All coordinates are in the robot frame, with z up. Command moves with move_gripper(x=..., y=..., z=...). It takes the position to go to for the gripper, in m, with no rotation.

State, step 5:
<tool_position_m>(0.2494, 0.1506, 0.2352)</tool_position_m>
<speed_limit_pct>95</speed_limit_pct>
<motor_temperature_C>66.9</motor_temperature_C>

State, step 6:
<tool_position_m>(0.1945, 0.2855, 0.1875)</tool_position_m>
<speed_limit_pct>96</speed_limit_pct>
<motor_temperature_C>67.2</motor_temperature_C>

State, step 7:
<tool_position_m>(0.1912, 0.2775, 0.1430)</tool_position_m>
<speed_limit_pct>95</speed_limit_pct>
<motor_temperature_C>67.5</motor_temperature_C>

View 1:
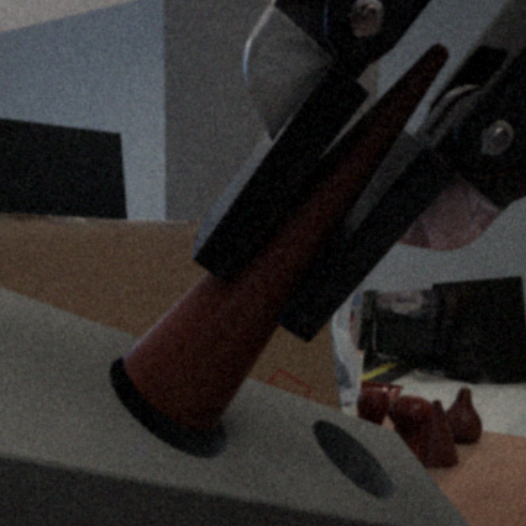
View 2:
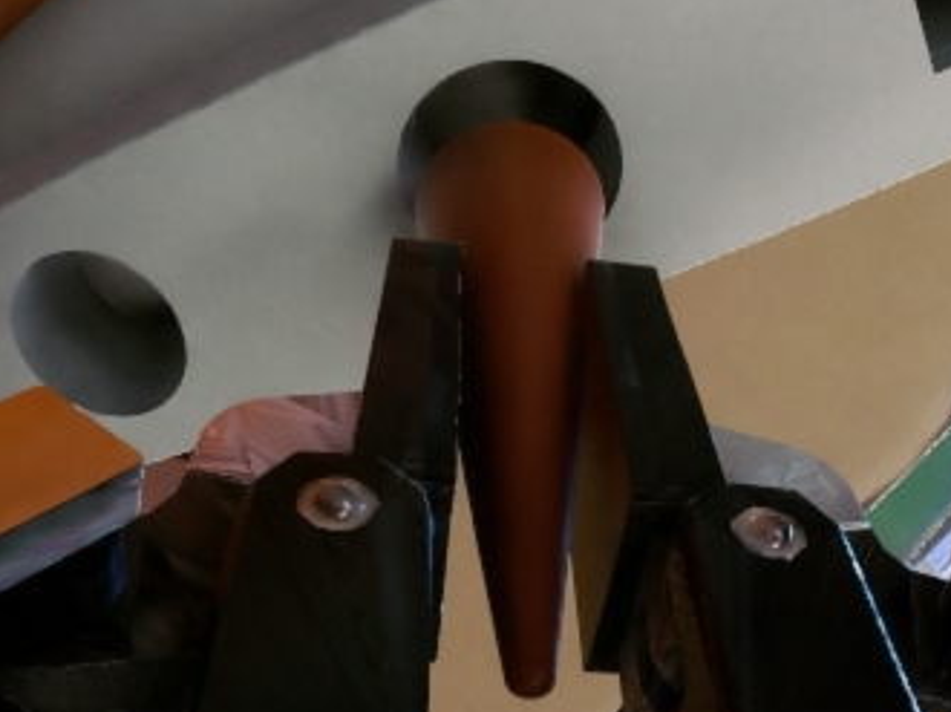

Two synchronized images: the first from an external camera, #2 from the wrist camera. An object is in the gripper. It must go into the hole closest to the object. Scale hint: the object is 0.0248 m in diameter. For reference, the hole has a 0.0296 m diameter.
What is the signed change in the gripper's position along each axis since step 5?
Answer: (-0.0582, 0.1269, -0.0922)
